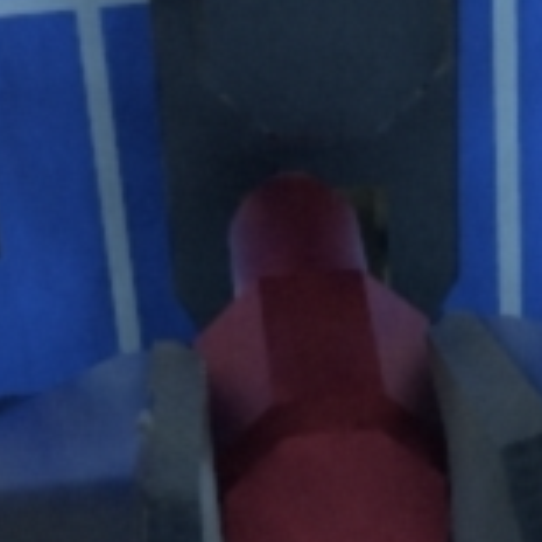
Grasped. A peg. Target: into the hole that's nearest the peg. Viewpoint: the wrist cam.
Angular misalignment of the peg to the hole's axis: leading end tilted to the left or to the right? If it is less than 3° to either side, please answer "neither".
neither

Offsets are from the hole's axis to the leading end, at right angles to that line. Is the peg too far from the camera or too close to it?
Too close to the camera, by 3.7 mm.

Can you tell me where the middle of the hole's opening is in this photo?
(314, 254)

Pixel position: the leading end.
(289, 206)

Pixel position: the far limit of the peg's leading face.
(294, 250)

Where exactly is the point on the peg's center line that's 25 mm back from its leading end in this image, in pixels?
(332, 494)

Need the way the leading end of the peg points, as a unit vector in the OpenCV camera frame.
[-0.03, -0.57, 0.82]

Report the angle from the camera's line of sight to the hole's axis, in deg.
31°

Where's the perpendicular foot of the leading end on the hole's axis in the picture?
(316, 266)

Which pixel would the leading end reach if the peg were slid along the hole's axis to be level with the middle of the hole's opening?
(288, 194)
